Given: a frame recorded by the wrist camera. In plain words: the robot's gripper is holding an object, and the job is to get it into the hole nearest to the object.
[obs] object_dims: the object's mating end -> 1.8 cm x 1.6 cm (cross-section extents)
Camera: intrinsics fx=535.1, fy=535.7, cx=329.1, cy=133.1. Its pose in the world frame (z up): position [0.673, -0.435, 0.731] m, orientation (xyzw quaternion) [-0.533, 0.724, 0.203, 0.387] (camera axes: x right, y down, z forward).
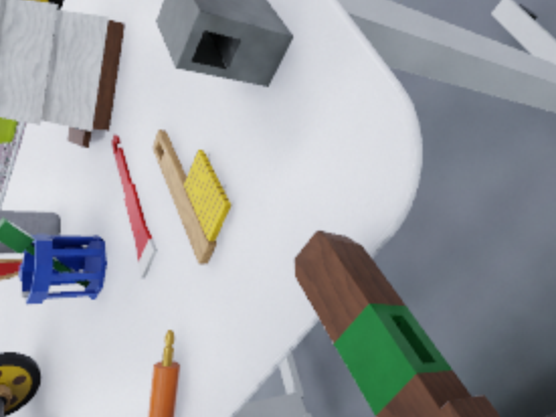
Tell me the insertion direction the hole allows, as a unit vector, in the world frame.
[0.87, 0.50, 0.00]
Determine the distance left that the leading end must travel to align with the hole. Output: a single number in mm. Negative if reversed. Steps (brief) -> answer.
Leading end at (320, 247), hole at (216, 50)
Gap along the axis ≈ 116.3 mm
Pushed straight in, it lands at (215, 50)
Its miss has a component of 0.5 px left
Scale that way ≈ 2.21 px/mm
Offset = 0.5 / 2.21 = 0.2 mm
Final answer: -0.2
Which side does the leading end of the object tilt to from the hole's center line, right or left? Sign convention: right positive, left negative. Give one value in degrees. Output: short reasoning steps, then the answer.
Leading end at (320, 247)
50 mm back along its center line: (413, 389)
If it were straight, that would be at (401, 398)
The difference has a component of 14.9 px right
At about 3.98 px/mm, that's 14.9 / 3.98 = 3.7 mm
Its back end leans asin(3.7 / 50) = 4° that way, so its leading end points left
Final answer: -4
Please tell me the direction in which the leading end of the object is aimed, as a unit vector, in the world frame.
[0.83, 0.56, 0.03]
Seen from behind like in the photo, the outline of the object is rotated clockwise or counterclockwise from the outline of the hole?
clockwise
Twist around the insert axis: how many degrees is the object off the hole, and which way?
12°, clockwise
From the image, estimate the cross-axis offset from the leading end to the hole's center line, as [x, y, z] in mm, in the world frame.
[0.0, 0.0, -0.3]
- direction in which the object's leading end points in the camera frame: [-0.48, -0.58, 0.66]
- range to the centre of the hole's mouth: 25.2 cm
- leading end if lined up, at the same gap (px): (321, 246)
